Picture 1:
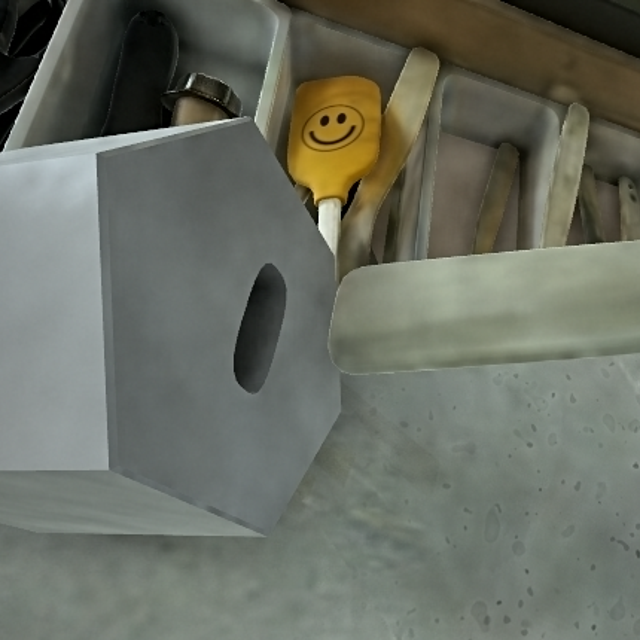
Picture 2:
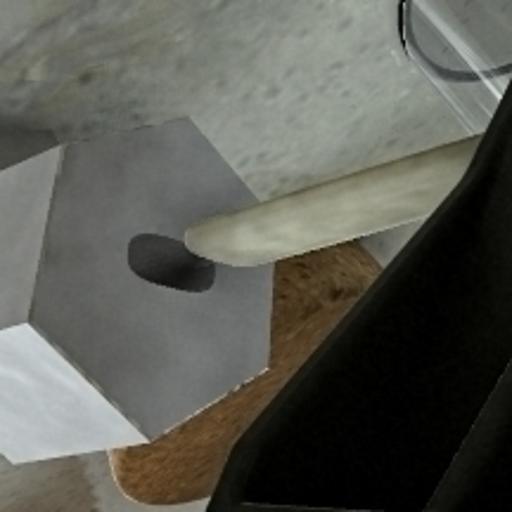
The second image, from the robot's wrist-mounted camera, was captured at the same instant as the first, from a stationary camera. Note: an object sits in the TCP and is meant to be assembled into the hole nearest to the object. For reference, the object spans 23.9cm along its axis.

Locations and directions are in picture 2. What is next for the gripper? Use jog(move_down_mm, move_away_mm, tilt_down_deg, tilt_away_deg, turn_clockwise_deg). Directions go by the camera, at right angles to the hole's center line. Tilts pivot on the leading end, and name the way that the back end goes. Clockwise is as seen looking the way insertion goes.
jog(0.4, 0.2, 0, 1, 0)
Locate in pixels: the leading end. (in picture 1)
x=338, y=320
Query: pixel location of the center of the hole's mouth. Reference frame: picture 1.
x=262, y=325
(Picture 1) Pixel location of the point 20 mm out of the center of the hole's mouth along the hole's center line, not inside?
x=388, y=318
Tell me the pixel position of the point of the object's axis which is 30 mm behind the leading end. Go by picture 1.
x=542, y=302
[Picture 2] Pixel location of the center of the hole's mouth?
x=173, y=263
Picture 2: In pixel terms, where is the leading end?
x=214, y=248
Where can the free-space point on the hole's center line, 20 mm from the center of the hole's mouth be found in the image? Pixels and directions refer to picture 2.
x=245, y=241
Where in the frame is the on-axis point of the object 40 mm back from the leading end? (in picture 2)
x=378, y=199
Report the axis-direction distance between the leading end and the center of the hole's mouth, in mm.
12 mm
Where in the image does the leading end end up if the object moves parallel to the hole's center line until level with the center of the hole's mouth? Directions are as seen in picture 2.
x=171, y=261
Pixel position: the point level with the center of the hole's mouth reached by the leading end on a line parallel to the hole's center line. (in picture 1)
x=263, y=324
